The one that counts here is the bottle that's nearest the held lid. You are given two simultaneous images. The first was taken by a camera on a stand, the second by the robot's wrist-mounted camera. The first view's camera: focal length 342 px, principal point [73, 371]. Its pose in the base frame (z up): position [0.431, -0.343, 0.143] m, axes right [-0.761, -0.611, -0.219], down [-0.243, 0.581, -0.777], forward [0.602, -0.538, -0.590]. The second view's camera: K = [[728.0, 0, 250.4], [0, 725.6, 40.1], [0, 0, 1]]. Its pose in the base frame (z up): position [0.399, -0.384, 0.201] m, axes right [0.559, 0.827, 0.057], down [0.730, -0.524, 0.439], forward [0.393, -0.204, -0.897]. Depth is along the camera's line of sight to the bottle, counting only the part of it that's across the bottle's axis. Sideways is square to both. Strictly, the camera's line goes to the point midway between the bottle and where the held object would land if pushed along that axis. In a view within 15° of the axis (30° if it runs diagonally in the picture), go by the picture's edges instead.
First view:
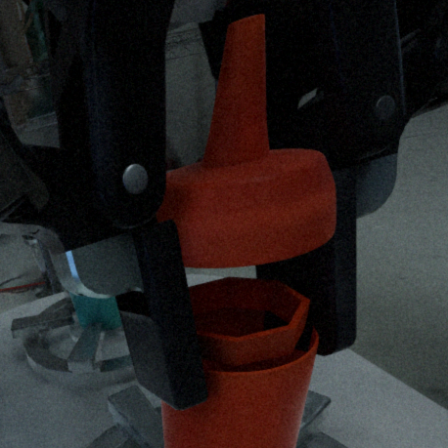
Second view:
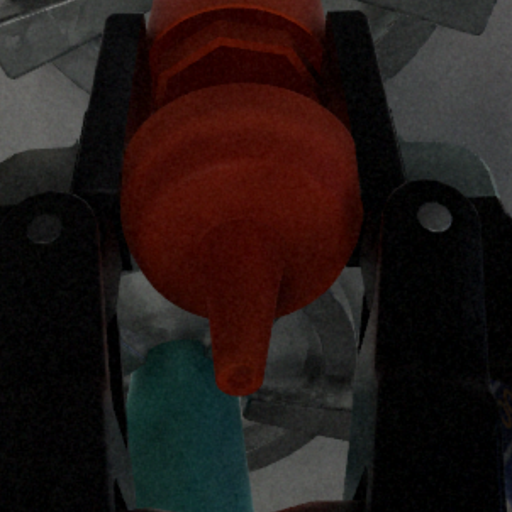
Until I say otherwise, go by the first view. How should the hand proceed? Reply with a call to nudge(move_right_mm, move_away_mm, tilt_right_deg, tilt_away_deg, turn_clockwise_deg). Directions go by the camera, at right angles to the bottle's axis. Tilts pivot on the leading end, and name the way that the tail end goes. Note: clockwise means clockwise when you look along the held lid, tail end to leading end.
nudge(1.6, -2.1, -1, 0, 0)
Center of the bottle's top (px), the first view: [233, 304]
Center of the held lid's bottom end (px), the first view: [228, 236]
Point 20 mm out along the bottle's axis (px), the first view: [239, 211]
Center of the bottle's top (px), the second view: [238, 117]
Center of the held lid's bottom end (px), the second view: [242, 186]
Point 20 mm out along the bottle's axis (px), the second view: [244, 194]
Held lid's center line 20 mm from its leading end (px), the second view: [247, 288]
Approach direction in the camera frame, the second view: [-0.06, -0.44, 0.90]
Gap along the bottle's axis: 14.6 mm
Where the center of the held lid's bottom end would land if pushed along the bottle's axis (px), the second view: [237, 131]
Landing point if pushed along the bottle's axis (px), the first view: [225, 300]

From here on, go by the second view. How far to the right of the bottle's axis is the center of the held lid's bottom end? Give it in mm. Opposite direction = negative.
-0.2
